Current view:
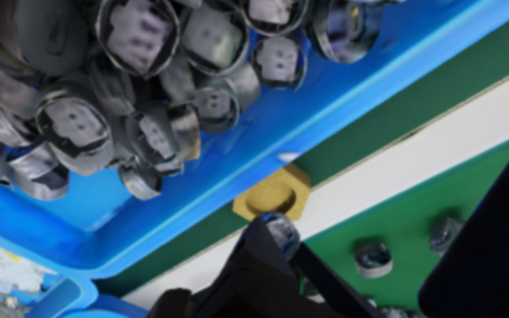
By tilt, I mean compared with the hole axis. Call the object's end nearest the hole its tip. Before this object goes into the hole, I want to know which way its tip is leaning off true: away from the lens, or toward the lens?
Away from the lens
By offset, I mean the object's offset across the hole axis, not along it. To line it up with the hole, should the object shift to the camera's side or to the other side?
the other side
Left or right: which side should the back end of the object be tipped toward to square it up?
Left
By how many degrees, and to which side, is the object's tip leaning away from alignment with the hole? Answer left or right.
10 degrees, left
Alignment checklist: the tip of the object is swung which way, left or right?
left
